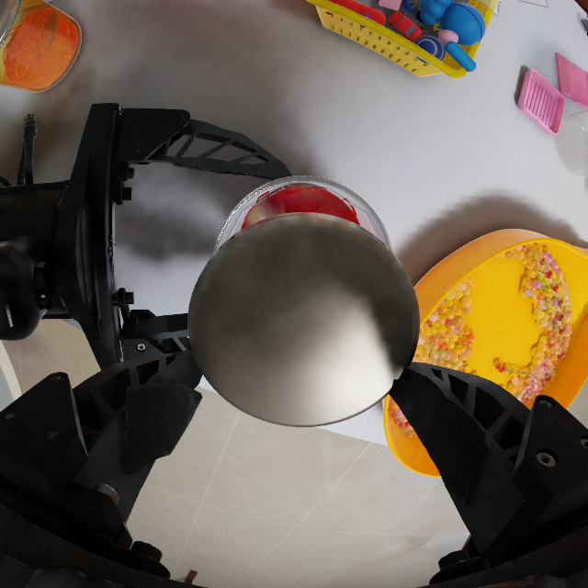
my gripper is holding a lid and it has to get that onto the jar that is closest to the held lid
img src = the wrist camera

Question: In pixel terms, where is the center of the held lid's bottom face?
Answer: (303, 329)

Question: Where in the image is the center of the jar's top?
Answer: (303, 273)

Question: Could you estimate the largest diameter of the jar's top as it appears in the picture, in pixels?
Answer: 183 px

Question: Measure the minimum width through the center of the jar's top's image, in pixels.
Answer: 176 px

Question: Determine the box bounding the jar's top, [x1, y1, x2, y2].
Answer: [211, 177, 394, 354]

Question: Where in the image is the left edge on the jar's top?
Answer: (212, 280)

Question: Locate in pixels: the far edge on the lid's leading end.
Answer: (310, 414)

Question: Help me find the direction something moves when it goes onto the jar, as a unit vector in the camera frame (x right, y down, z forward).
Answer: [0.00, -0.34, 0.94]

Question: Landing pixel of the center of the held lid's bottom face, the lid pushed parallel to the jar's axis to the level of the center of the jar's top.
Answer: (302, 303)

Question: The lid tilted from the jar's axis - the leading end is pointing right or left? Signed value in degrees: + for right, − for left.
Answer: 1

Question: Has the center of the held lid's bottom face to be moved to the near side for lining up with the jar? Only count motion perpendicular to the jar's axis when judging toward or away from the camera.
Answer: Yes

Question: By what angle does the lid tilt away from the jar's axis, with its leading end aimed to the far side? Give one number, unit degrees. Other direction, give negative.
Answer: 0

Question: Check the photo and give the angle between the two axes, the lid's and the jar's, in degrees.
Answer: 1 degree
